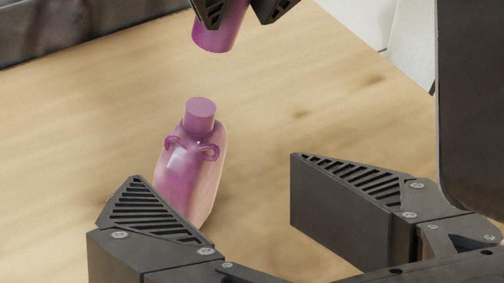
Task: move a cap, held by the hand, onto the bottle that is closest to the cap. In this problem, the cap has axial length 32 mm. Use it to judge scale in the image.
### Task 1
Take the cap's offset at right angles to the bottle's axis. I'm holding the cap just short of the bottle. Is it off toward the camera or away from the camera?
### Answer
It's off toward the camera.
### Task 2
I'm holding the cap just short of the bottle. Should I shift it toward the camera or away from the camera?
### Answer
I should shift it away from the camera.
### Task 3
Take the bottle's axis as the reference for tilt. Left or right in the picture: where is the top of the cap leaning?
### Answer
Right
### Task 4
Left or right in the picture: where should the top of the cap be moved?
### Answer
Left
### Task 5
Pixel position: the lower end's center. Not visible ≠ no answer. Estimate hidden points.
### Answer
(212, 40)
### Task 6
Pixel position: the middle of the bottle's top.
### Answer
(201, 106)
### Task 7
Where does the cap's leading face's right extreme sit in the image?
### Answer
(233, 46)
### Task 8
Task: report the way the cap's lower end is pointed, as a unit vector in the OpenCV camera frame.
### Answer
[-0.27, 0.71, 0.65]
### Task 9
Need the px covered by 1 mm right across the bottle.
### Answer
2.7
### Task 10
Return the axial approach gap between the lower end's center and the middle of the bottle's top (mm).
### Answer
31 mm
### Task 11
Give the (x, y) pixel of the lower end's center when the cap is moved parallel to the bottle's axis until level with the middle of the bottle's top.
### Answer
(200, 109)
